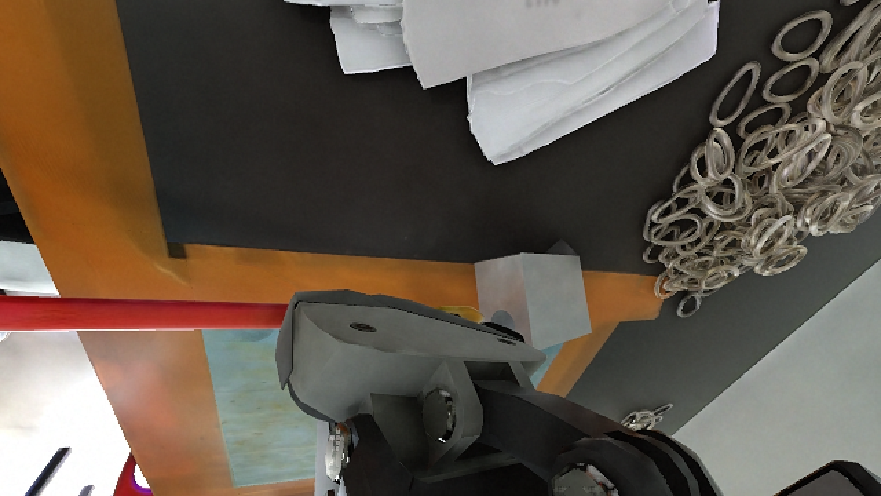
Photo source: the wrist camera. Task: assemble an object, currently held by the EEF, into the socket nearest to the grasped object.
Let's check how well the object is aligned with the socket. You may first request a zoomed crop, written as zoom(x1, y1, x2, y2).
zoom(430, 240, 570, 380)
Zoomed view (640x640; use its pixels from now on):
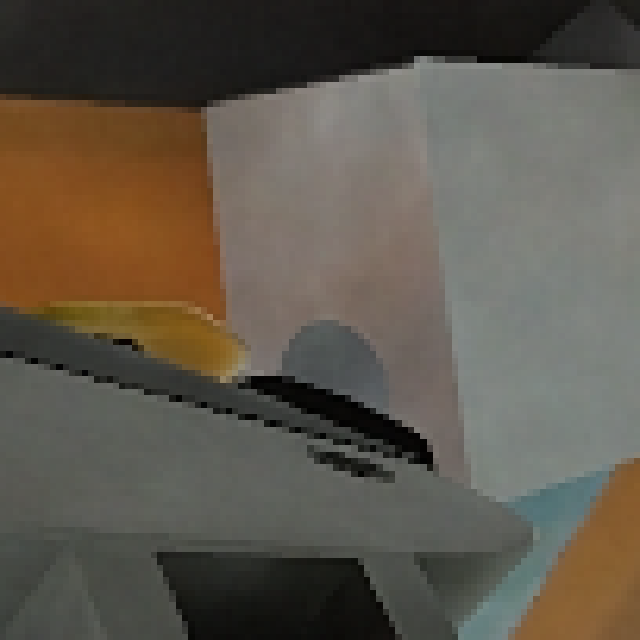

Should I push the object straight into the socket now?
No. Tilt the object's back end 6.2 degrees toward the bottom of the picture, pivoting on its leading end. Move the object 4.8 mm toward the bottom of the picture and 2.7 mm toward the viewer. Then guide it straight in.

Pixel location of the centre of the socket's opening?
[332, 388]

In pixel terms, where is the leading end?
[249, 352]

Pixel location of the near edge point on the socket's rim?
[387, 379]

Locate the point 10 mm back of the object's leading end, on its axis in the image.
[181, 352]

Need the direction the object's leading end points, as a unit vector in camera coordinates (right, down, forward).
[0.74, 0.15, 0.65]

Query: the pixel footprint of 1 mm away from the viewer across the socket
7.9

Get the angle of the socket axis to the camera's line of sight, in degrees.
38.0

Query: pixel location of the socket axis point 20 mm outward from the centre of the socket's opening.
[198, 415]

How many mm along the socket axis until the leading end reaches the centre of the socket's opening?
8.2 mm

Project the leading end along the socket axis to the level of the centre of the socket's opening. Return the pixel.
[301, 344]
